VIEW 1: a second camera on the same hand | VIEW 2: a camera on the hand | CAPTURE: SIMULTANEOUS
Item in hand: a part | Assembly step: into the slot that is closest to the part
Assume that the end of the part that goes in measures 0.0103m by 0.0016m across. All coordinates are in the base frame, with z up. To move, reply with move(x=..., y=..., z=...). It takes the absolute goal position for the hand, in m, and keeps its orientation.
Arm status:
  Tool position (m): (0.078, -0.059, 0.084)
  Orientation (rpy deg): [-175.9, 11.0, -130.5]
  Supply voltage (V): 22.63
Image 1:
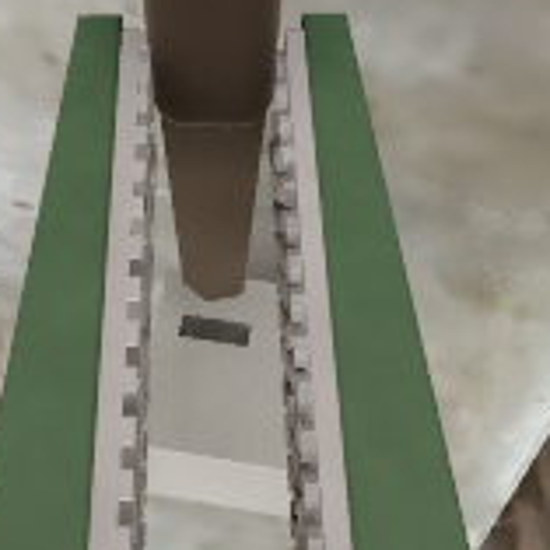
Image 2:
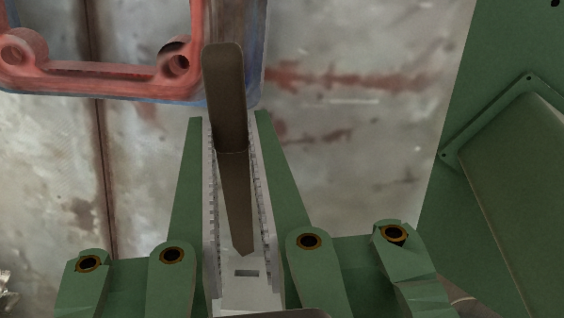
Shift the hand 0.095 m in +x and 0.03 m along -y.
move(x=0.173, y=-0.089, z=0.084)
